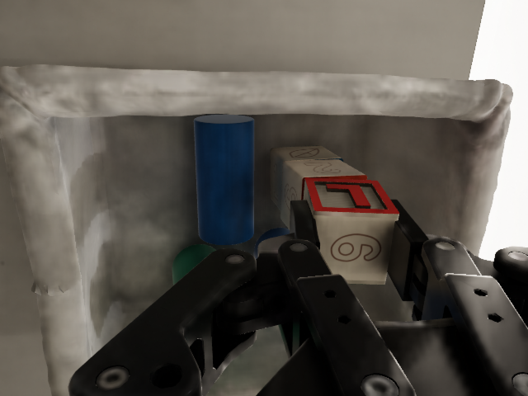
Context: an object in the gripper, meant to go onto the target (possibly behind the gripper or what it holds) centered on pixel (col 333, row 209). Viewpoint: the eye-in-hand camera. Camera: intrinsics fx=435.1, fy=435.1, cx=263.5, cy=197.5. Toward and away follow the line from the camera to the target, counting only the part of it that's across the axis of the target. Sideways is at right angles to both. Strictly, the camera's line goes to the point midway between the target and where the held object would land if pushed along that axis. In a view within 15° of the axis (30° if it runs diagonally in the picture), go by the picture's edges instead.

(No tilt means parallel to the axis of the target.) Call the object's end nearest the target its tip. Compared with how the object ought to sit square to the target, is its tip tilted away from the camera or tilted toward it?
Away from the camera

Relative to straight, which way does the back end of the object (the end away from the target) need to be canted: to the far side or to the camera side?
Far side

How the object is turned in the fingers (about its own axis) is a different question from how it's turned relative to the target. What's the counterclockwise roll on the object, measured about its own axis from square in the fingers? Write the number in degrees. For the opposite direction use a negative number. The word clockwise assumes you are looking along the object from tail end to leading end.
-3

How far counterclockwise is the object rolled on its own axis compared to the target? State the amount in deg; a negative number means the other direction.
0

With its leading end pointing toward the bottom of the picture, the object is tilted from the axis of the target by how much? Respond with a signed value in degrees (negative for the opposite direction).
-13

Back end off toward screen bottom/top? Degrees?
Toward screen bottom, 13°

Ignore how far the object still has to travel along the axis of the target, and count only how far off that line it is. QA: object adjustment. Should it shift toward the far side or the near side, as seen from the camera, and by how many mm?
Far side, 2 mm

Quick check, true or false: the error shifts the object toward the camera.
True

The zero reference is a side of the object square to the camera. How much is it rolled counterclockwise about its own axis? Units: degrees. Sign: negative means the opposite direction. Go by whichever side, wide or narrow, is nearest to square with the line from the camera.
-24
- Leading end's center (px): (336, 211)
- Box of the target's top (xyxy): [298, 174, 368, 243]
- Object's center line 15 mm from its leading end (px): (343, 229)
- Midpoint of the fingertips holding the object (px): (341, 224)
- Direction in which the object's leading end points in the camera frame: [-0.01, -0.42, 0.91]
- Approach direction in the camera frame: [-0.23, -0.32, 0.92]
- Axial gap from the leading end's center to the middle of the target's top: 7 mm
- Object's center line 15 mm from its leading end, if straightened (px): (352, 225)
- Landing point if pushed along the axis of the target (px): (331, 206)
